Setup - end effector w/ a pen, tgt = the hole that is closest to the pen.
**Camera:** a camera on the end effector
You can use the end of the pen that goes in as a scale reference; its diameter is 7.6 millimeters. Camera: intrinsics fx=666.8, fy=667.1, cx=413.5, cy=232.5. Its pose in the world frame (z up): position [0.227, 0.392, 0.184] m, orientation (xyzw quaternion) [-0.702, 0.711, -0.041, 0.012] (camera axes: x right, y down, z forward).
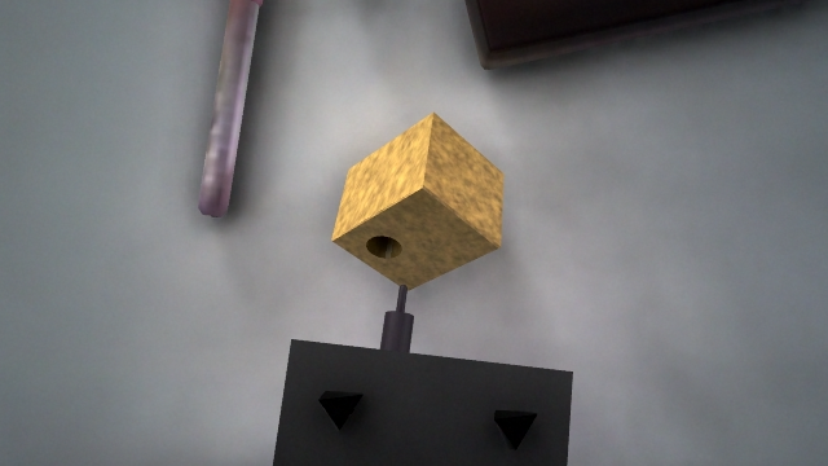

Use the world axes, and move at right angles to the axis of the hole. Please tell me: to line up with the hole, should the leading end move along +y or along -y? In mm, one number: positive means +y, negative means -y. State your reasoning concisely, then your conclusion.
Move right ≈ -6.9 mm, along [-0.18, -0.98, 0.01]
Move farther from the camera ≈ -0.4 mm, along [-0.55, 0.09, -0.83]
y: -6.9 × -0.98 + -0.4 × 0.09 = 6.7 mm
So: 6.7
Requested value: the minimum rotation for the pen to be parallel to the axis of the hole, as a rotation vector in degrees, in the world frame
[3, 18, -1]
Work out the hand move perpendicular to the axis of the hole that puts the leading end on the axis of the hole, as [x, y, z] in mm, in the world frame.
[1.4, 6.7, 0.3]
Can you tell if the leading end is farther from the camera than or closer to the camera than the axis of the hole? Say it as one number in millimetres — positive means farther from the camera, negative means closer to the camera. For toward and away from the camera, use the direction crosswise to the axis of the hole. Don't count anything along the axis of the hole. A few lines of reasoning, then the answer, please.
Leading end at (403, 284), hole at (384, 247)
Gap along the axis ≈ 10.7 mm
Pushed straight in, it lands at (408, 252)
Its miss has a component of 0.8 px farther from the camera
Scale that way ≈ 2.22 px/mm
Offset = 0.8 / 2.22 = 0.4 mm
So: 0.4
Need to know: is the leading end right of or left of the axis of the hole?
right
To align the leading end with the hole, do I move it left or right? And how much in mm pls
6.9 mm left
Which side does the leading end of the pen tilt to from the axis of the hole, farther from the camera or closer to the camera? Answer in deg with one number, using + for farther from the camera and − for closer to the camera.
-19
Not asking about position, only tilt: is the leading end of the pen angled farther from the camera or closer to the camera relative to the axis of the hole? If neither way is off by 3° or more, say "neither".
closer
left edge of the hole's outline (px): (366, 244)
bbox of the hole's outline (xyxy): [366, 236, 401, 258]
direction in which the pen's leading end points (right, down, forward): [0.13, -0.93, 0.35]
